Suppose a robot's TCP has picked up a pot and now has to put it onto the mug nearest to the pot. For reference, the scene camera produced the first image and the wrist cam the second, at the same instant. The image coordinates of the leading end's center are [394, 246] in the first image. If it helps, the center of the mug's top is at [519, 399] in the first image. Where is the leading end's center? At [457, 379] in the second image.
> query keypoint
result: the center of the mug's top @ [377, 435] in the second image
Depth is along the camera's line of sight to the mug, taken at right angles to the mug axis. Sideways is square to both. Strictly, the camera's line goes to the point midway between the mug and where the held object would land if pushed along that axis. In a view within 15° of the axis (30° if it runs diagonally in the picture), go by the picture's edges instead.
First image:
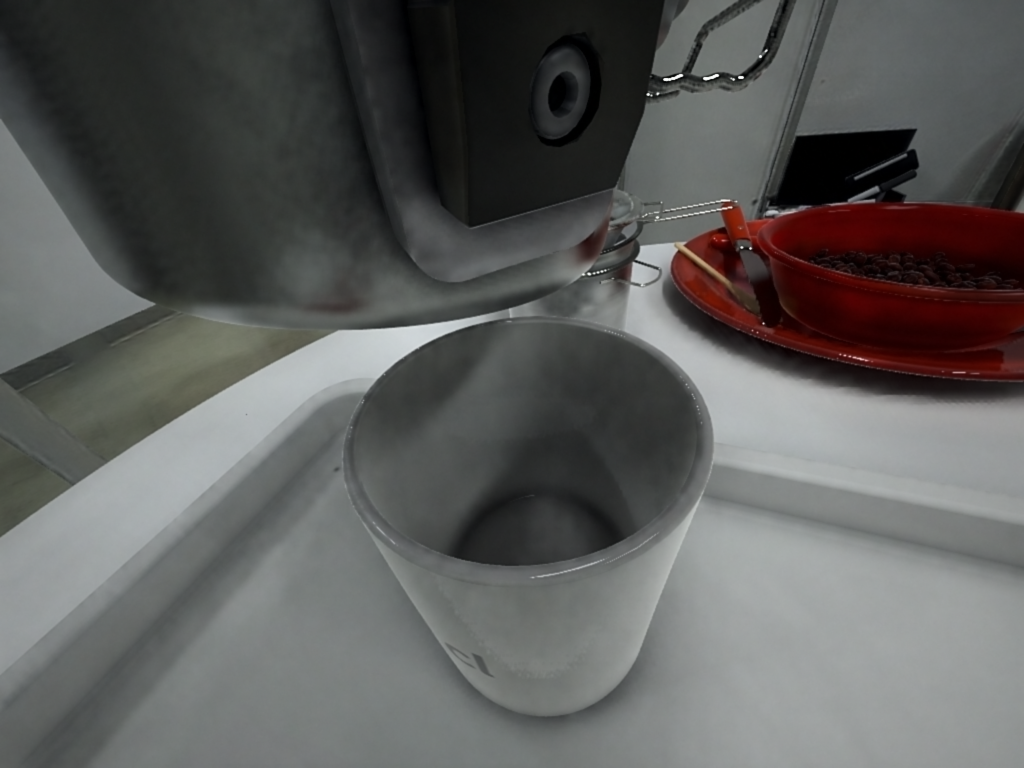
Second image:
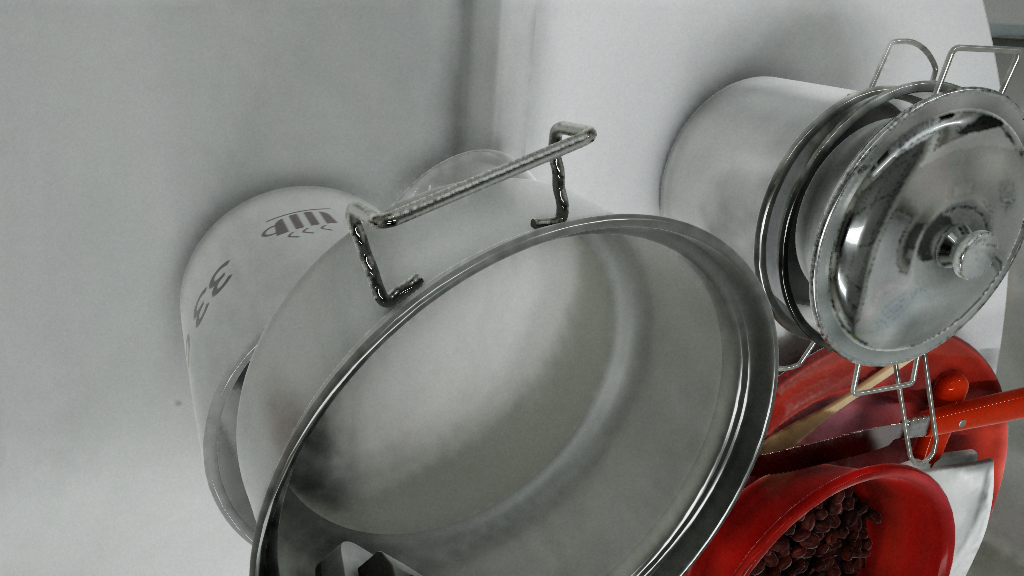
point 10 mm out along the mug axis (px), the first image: [515, 364]
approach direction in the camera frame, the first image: [0.11, 0.76, 0.64]
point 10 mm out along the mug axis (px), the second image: [387, 456]
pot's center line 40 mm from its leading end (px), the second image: [564, 504]
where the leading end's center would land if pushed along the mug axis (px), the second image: [413, 322]
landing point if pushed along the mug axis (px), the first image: [429, 361]

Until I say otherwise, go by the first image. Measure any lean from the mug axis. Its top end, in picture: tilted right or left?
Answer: right

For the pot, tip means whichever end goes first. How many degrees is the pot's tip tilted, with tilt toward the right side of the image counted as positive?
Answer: -9°

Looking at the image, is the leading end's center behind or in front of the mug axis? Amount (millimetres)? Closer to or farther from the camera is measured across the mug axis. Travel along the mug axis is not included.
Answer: behind, 23.4 mm

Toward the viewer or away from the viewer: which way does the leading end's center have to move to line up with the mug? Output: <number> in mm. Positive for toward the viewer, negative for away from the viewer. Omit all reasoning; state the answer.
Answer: +23.4

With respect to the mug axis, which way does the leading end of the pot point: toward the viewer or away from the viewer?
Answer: toward

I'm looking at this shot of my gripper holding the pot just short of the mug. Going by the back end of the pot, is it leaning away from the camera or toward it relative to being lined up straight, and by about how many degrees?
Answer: Away from the camera, 2°

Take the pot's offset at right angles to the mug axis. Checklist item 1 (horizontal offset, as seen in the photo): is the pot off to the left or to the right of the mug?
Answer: Left

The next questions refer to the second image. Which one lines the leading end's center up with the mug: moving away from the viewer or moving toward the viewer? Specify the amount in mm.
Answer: away, 21.9 mm

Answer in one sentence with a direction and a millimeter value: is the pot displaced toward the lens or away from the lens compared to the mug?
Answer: It is displaced 21.9 mm toward the lens.
